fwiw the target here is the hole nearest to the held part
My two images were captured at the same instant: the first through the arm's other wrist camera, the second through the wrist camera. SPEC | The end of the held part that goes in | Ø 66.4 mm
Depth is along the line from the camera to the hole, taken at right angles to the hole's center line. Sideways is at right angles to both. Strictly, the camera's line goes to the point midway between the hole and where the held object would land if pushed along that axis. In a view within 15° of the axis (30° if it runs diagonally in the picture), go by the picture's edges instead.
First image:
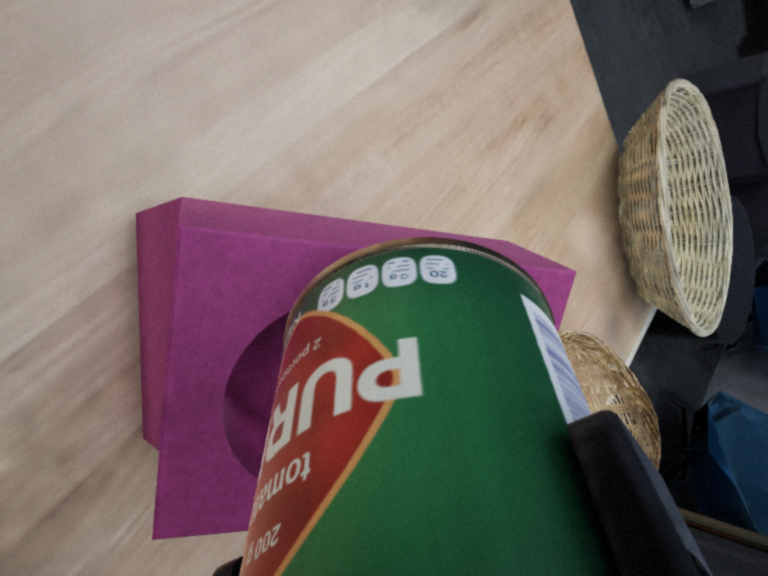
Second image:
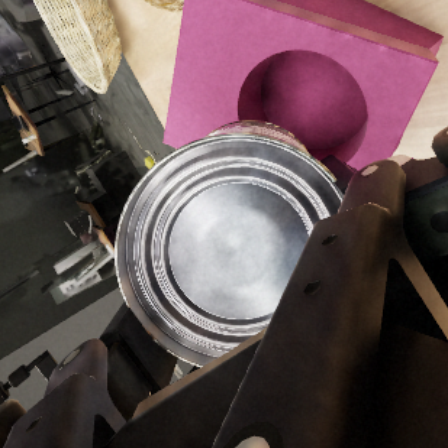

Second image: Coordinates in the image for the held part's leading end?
[250, 186]
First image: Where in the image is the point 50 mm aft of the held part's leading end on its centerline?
[437, 552]
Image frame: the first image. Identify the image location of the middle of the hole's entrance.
[338, 401]
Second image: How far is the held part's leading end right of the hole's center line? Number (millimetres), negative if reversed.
-16.1
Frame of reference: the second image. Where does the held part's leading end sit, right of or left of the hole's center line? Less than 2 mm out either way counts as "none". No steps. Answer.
left
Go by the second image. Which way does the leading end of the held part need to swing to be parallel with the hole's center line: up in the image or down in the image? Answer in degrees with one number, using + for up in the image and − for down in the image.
+17
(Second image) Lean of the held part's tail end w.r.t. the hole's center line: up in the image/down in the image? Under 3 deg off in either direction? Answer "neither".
up
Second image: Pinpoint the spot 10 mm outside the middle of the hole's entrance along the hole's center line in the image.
[293, 123]
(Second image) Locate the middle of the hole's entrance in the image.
[298, 117]
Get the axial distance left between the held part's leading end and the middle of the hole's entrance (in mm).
29.2 mm
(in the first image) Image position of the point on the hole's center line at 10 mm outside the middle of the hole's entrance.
[347, 418]
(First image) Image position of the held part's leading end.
[418, 348]
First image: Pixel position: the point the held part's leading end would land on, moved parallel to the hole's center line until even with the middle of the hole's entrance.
[380, 307]
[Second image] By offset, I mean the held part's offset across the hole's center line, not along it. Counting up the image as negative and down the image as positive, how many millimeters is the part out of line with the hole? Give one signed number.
+28.7 mm
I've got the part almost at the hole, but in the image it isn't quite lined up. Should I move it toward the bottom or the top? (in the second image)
top
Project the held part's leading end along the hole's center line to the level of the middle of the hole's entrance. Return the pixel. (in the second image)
[269, 161]
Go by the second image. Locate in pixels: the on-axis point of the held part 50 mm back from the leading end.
[244, 223]
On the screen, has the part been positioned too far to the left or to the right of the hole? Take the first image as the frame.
It has been positioned too far to the right.
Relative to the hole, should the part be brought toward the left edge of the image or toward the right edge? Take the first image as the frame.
It should be brought toward the left edge.
